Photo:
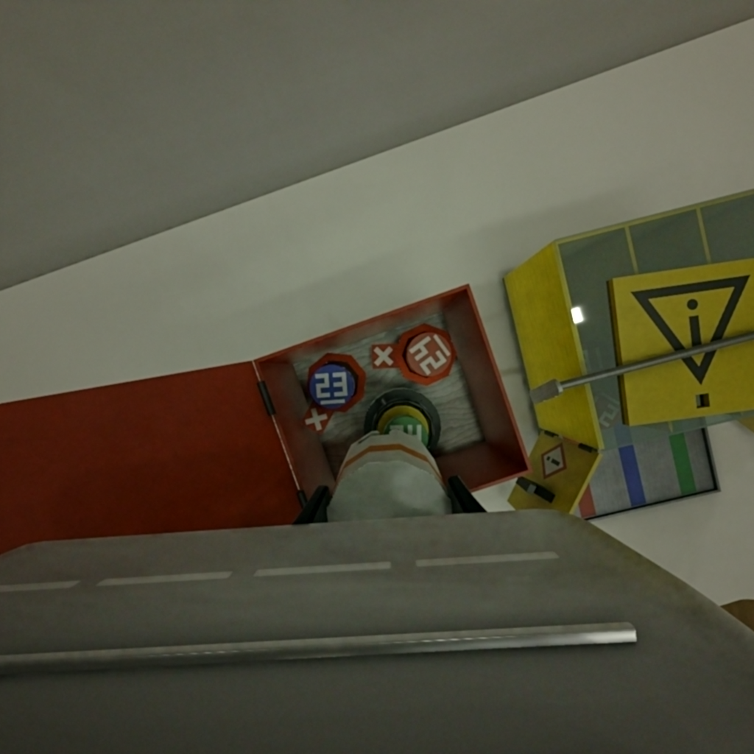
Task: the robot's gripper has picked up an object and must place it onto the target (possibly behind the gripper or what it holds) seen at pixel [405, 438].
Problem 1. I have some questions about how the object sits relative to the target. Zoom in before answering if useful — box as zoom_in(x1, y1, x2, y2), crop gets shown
zoom_in(300, 400, 460, 560)
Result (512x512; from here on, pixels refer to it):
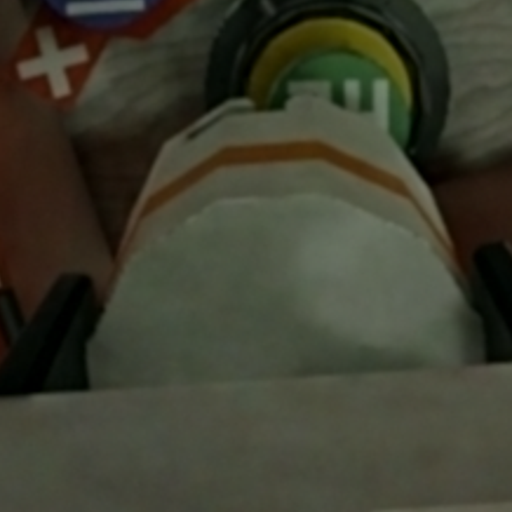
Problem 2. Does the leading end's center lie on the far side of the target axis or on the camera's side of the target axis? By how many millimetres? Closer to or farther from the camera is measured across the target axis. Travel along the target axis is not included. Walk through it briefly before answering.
Leading end at (282, 239), target at (338, 124)
Gap along the axis ≈ 19.0 mm
Pushed straight on, it lands at (280, 207)
Its miss has a component of 71.8 px away from the camera
Scale that way ≈ 4.3 px/mm
Offset = 71.8 / 4.3 = 16.7 mm
Final answer: Far side, 16.7 mm
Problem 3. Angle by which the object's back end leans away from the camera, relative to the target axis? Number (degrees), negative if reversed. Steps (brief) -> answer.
If it were straight, the object would be seen about 21° from end-on
It's seen about 27° from end-on
Its back end leans 27 - 21 = 6° away from the camera, so its leading end points towards the camera
Final answer: 6
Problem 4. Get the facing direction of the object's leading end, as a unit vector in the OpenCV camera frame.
[0.03, -0.13, 0.99]
